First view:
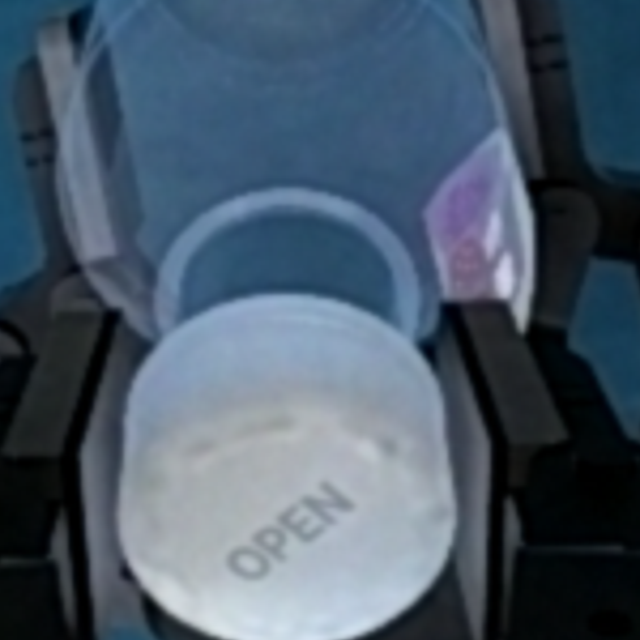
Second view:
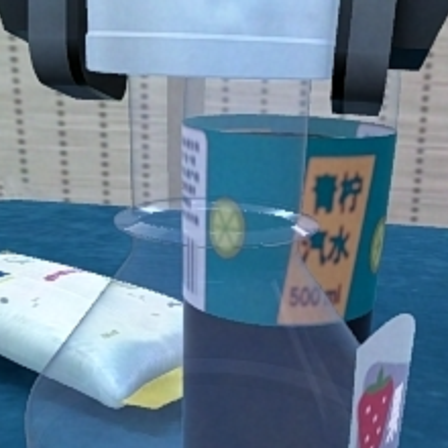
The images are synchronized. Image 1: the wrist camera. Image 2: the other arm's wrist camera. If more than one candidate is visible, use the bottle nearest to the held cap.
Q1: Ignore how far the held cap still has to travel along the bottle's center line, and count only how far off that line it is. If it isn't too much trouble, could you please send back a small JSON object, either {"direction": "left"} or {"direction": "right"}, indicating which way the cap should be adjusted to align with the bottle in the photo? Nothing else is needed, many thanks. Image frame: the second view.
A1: {"direction": "right"}

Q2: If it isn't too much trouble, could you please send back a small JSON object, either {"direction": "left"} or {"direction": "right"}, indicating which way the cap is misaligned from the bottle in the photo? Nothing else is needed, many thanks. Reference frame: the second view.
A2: {"direction": "left"}

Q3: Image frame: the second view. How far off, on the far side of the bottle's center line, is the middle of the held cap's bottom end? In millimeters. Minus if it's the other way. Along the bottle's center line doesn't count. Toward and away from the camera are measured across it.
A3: -2

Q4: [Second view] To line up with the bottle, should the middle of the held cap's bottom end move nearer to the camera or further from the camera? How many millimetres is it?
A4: 2 mm further

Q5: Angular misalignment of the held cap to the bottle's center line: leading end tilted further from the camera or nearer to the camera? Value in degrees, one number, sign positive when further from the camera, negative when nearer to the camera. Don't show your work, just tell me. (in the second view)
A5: -1
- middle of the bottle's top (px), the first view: (288, 312)
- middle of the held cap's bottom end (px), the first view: (285, 429)
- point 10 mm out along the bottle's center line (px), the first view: (290, 362)
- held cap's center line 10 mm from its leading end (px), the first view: (286, 488)
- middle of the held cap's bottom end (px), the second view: (213, 74)
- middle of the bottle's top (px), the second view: (217, 212)
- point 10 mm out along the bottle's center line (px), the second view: (219, 141)
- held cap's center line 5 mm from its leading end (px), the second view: (214, 32)
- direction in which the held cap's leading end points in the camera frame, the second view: [-0.03, 0.91, 0.42]
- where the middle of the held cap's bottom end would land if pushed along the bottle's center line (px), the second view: (210, 215)
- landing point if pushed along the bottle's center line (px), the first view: (283, 330)

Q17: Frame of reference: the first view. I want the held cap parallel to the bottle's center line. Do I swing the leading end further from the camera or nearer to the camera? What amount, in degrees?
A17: 1° nearer
